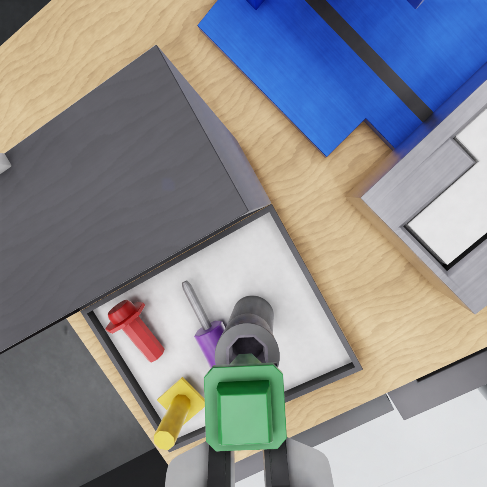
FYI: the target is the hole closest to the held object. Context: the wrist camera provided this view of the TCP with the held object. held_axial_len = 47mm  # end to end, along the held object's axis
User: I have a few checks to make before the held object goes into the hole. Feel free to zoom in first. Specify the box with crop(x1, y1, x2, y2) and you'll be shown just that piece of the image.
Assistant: crop(190, 300, 310, 420)
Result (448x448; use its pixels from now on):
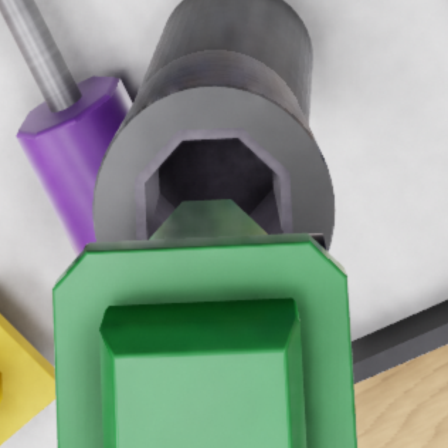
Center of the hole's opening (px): (213, 209)
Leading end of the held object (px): (209, 260)
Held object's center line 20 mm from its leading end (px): (207, 321)
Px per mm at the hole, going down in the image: 8.7
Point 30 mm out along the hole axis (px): (210, 279)
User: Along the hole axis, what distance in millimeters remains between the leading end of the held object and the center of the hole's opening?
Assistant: Can't tell exactly from nearly end-on: roughly 4 to 20 mm. A side view would settle it.
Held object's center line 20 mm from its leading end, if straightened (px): (207, 316)
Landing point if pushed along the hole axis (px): (210, 237)
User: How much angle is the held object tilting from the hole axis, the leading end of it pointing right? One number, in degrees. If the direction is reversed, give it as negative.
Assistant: 0
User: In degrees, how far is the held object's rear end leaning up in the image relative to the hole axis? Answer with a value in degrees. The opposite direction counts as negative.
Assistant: -1
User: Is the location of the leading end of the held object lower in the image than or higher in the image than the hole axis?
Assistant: Lower
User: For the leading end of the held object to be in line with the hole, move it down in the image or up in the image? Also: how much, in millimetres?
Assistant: 3 mm up
